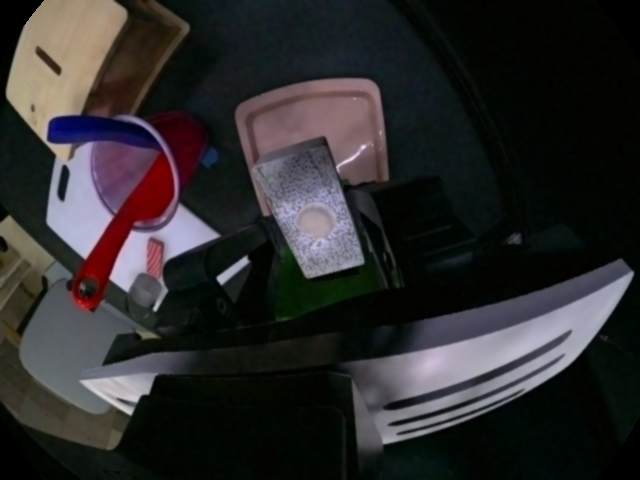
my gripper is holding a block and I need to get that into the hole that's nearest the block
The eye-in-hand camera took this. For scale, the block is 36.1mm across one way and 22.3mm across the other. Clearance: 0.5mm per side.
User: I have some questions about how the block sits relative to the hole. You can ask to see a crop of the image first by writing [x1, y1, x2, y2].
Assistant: [210, 100, 460, 350]
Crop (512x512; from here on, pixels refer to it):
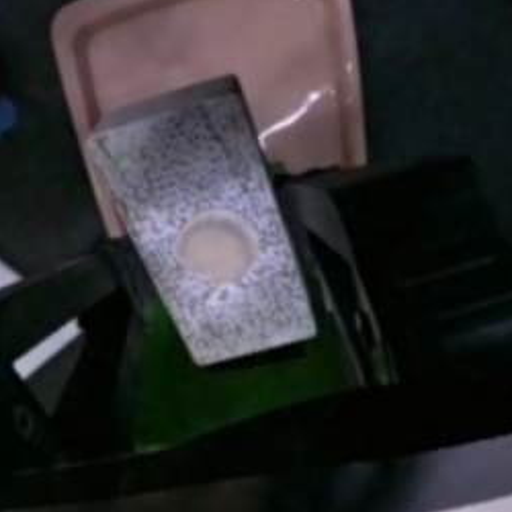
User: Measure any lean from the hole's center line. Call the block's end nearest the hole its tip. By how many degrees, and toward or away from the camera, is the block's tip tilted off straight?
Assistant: 3 degrees, toward the camera.
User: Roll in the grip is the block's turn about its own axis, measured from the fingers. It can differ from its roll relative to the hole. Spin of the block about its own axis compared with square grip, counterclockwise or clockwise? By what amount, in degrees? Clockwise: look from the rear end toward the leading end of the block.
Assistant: 1° clockwise
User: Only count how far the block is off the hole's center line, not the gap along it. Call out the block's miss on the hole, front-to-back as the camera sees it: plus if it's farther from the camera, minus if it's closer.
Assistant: -10.7 mm
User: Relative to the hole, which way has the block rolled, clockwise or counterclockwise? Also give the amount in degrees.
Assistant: 1° clockwise
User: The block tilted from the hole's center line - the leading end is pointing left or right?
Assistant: right
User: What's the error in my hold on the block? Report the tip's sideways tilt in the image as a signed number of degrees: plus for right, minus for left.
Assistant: 8°
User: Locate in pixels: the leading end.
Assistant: [255, 328]
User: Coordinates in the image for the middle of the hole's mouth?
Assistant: [248, 343]
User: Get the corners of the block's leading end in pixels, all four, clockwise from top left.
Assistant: [200, 320], [308, 291], [318, 336], [197, 367]
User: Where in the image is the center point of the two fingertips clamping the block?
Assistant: [213, 210]
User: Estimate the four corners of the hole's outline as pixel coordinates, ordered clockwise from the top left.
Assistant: [195, 328], [298, 311], [308, 358], [194, 376]
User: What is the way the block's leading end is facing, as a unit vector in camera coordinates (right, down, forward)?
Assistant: [0.33, 0.77, 0.55]
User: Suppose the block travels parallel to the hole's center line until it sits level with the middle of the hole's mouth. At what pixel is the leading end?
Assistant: [262, 363]
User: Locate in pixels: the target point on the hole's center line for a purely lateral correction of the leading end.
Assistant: [240, 308]
